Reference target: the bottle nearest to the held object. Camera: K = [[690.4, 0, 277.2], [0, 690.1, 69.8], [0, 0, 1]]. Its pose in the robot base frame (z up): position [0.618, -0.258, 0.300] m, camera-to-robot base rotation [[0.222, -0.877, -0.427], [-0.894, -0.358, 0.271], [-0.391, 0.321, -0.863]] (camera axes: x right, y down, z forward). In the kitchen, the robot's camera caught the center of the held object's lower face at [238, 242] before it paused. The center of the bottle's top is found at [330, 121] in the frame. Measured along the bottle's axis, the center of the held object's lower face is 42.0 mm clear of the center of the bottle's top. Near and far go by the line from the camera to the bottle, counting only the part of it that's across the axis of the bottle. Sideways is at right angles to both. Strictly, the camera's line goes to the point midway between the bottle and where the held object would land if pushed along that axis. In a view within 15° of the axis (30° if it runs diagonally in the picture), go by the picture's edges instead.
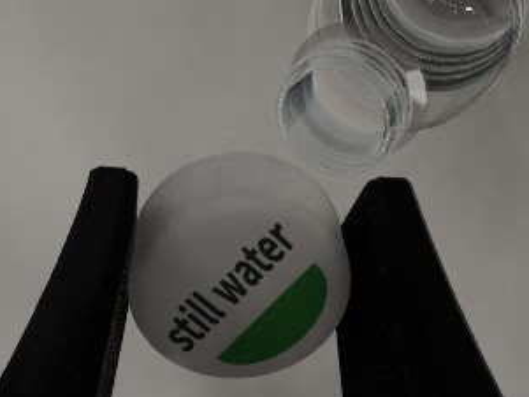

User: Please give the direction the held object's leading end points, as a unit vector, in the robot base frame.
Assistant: [-0.11, 0.45, -0.89]
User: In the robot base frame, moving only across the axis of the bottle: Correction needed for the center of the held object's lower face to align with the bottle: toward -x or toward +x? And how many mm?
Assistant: +x, 3 mm
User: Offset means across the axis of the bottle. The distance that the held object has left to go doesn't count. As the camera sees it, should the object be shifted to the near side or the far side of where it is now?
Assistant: the near side
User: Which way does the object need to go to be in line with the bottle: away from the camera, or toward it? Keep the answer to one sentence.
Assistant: It needs to go toward the camera.
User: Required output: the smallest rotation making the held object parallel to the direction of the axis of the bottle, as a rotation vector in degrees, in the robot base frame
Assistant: [-27, -6, 0]
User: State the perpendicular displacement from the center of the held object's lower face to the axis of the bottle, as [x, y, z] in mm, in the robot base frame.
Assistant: [2.6, 0.2, 0.0]
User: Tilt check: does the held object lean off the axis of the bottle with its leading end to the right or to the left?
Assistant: left
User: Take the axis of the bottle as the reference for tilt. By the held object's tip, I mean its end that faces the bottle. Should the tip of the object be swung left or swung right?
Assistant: It should be swung right.
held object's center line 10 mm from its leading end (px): [240, 285]
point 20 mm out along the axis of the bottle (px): [294, 164]
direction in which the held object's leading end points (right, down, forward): [-0.08, -0.35, 0.93]
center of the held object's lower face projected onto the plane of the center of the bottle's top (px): [328, 132]
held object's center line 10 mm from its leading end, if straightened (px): [207, 281]
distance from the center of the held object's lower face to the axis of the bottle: 3 mm
